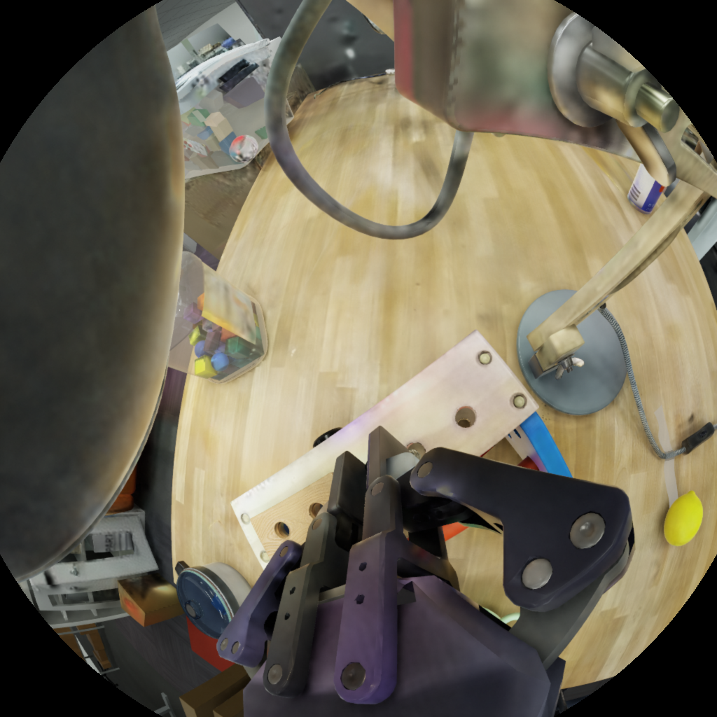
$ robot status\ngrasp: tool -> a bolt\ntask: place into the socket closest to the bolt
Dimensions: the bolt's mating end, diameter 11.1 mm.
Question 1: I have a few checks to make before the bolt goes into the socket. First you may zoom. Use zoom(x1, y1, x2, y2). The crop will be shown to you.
zoom(380, 420, 480, 520)
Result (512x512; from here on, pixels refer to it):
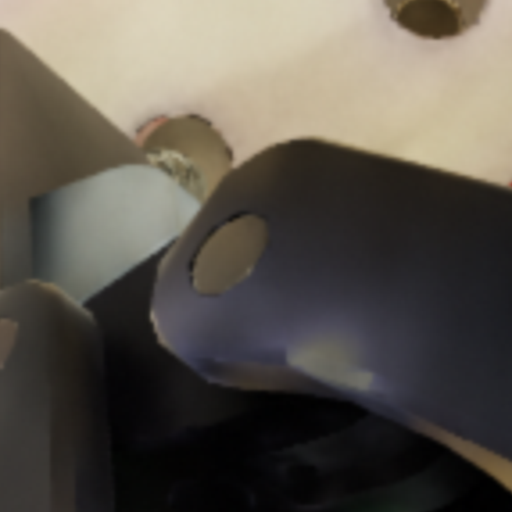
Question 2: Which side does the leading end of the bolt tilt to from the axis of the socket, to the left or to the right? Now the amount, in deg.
Hard to tell from this view: somewhere between 20° left and 45° right. I'd look again from closer, or from another side.
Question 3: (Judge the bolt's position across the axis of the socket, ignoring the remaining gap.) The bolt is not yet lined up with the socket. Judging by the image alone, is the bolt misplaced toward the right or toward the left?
Toward the right
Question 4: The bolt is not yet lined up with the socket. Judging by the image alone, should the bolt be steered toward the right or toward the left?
Toward the left
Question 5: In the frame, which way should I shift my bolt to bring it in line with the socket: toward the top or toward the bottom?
top
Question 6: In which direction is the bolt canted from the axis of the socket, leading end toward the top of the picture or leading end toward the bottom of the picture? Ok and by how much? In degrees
Hard to tell from this view: somewhere between 43° up and 22° down. A closer look or another angle would help.
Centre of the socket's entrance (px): (177, 169)
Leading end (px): (177, 186)
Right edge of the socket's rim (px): (232, 167)
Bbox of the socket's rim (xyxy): [123, 114, 231, 223]
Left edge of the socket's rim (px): (122, 170)
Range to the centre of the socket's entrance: 18.9 cm
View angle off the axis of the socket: 9°
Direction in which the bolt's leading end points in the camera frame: [0.48, 0.19, 0.86]
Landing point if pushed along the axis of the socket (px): (184, 183)
